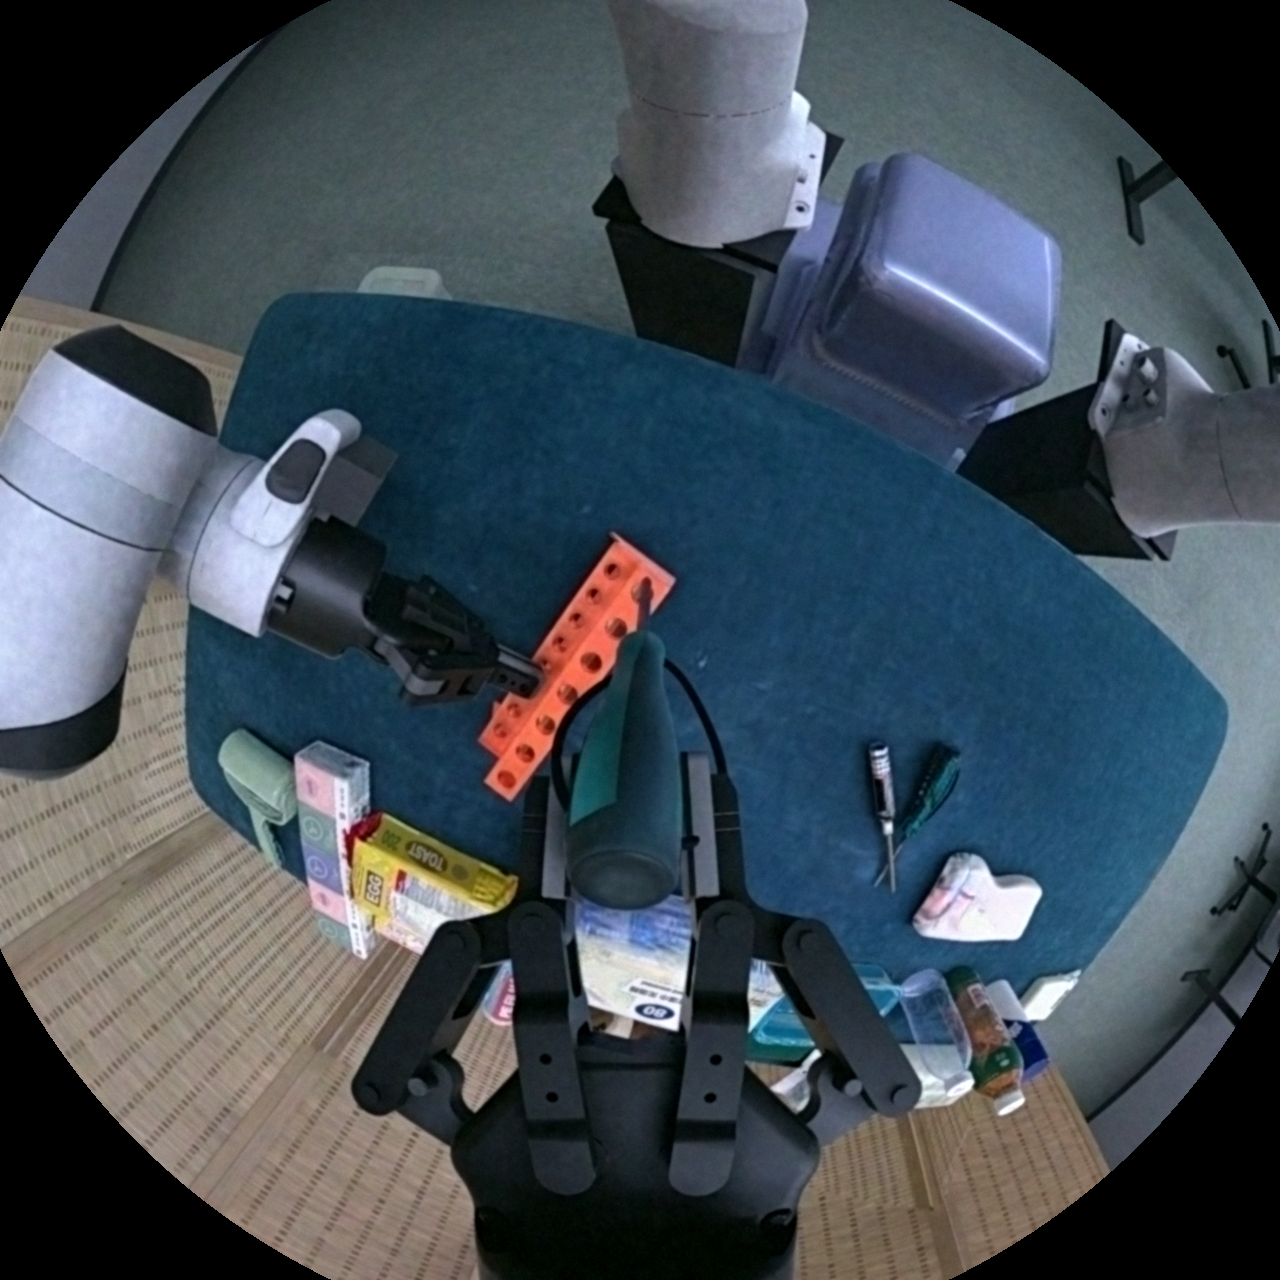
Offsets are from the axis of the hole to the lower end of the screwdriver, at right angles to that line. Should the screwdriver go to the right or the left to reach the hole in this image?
The left
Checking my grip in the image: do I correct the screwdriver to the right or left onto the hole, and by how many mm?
Left, 3.0 mm
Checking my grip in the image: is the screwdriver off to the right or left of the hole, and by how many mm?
Right, 3.0 mm
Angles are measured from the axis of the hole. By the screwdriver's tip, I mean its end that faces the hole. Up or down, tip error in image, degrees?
Up 14°
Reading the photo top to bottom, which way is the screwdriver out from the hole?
Toward the top
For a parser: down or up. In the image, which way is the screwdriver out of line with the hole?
up
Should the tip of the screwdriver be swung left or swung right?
It should be swung right.
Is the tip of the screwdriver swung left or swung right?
It's swung left.
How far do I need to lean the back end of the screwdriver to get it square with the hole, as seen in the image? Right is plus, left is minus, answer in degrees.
-4°
